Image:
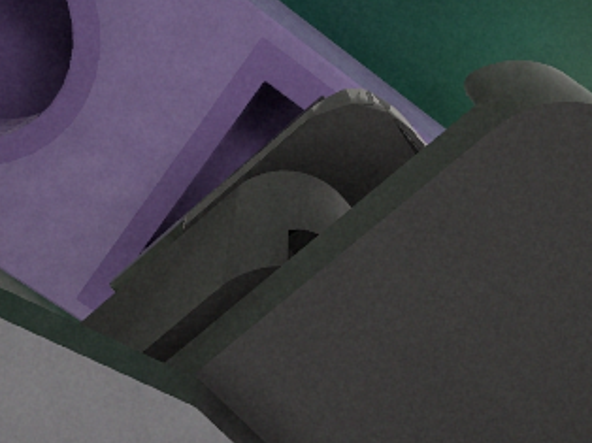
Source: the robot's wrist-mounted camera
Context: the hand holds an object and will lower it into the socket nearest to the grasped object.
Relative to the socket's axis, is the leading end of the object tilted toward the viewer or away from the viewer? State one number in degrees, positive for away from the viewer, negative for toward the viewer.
-1

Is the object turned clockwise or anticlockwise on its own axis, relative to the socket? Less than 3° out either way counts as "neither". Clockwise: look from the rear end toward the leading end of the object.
Clockwise

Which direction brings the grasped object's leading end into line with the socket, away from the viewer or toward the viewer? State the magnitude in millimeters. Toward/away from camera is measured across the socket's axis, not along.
3.3 mm away

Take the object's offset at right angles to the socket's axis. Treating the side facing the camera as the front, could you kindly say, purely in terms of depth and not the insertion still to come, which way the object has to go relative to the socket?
Toward the back
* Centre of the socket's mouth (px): (273, 249)
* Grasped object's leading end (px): (289, 268)
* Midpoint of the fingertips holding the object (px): (281, 309)
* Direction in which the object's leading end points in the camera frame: [-0.04, -0.37, 0.93]
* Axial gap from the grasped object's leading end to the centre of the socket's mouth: 21.0 mm
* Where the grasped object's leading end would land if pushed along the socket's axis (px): (292, 236)
